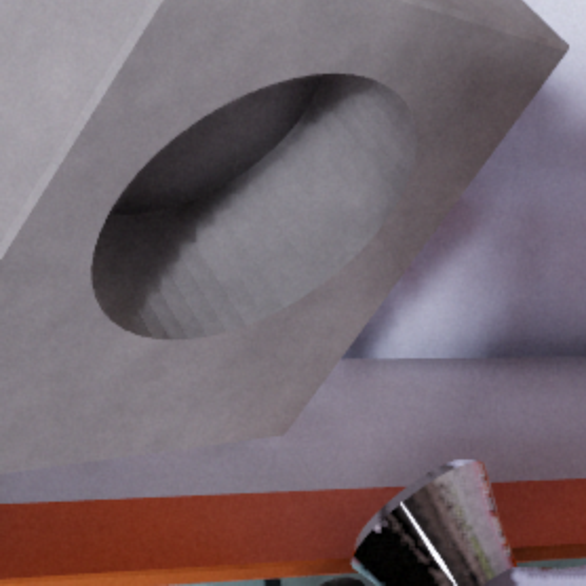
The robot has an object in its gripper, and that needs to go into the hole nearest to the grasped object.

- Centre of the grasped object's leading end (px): (413, 504)
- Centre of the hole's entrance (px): (267, 212)
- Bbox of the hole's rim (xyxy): [91, 73, 416, 340]
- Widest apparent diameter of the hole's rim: 366 px
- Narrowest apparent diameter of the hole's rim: 205 px
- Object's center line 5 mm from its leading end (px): (448, 557)
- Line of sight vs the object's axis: 75 degrees
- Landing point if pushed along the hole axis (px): (221, 212)
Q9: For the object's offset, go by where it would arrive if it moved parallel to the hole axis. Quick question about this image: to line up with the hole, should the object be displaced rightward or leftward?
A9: It should be displaced rightward.
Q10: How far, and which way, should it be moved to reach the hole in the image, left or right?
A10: 4 mm right
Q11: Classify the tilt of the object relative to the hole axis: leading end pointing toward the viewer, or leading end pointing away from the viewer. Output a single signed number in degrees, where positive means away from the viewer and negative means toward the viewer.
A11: -5
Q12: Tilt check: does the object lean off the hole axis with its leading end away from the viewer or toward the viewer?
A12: Toward
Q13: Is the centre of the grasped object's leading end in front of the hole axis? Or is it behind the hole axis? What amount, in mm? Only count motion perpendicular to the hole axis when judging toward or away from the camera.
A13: In front, 4 mm
